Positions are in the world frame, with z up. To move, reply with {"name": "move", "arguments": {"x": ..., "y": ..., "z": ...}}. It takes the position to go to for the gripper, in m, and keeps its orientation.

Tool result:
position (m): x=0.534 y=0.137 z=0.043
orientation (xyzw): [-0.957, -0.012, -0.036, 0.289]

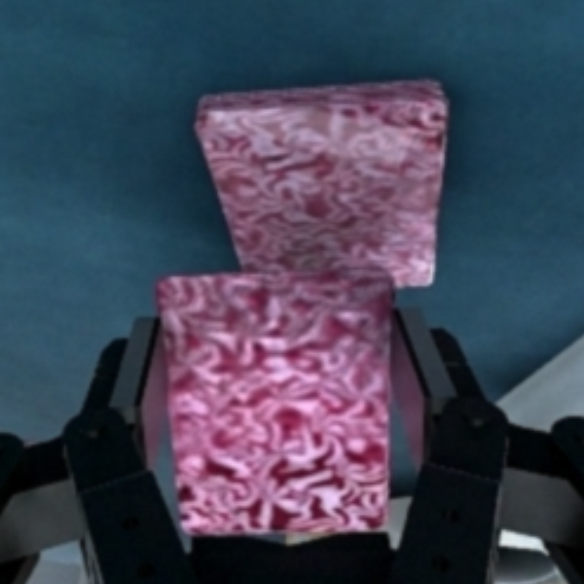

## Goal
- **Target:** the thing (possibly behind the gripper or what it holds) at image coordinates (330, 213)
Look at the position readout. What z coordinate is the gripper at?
0.043 m

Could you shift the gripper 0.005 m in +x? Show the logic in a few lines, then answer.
Now at x=0.534 y=0.137 z=0.043
Move by x=0.005 y=0.000 z=0.000
x: 0.534 + 0.005 = 0.539
y: 0.137 + 0.000 = 0.137
z: 0.043 + 0.000 = 0.043
So: {"name": "move", "arguments": {"x": 0.539, "y": 0.137, "z": 0.043}}
